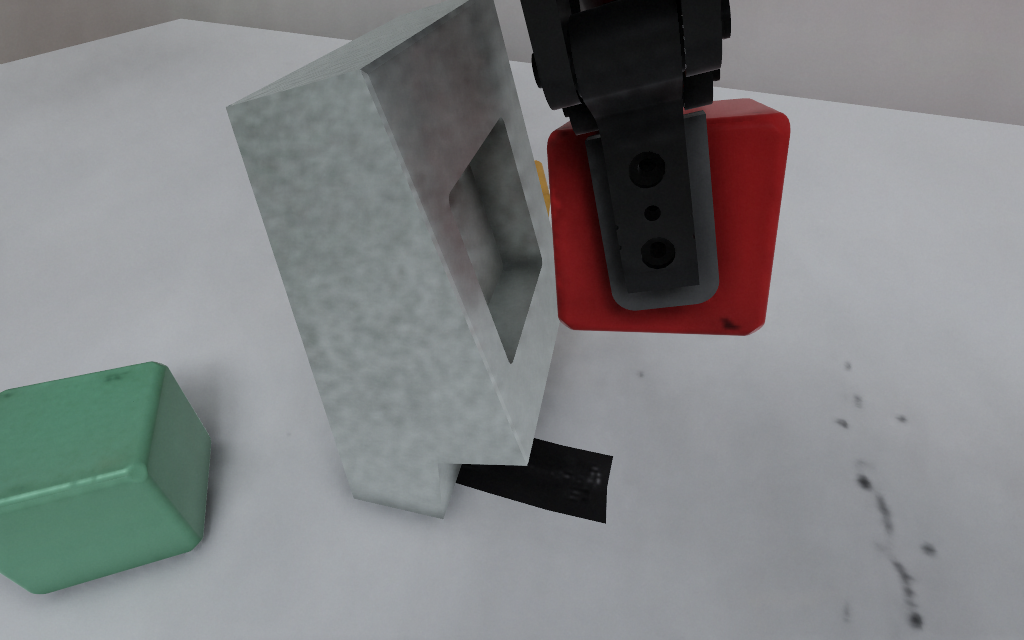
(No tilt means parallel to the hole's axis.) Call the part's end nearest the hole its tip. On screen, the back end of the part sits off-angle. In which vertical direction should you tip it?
Up
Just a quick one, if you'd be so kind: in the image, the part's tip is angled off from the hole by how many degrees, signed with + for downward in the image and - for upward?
-6°
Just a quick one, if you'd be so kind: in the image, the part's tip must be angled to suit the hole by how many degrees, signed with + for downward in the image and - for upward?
+6°
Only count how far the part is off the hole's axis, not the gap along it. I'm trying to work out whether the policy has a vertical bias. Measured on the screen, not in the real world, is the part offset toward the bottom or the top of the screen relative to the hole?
Top
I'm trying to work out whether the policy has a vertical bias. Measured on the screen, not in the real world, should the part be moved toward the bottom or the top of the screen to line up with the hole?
Bottom
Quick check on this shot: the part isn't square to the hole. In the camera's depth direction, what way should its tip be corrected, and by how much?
Away from the camera, 2°
